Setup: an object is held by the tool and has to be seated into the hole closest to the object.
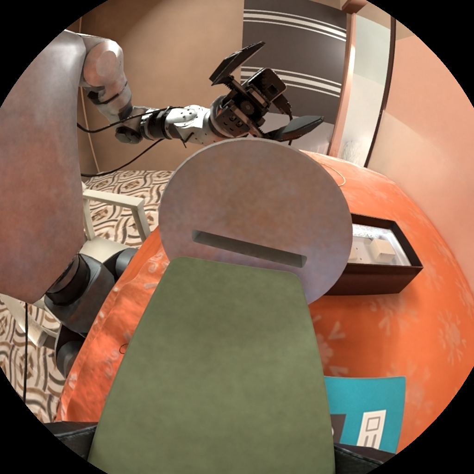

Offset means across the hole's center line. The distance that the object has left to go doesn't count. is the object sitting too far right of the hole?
no
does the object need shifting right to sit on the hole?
yes
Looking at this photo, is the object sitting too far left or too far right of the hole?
It's sitting too far left.
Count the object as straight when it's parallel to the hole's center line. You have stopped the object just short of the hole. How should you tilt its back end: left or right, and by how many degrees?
Left, 10°
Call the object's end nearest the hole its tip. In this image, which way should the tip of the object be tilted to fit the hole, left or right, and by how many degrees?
Right, 10 degrees
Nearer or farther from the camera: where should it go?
nearer
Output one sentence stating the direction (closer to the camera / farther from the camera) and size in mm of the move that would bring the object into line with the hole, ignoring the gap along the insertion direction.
Move it 5.7 mm closer to the camera.
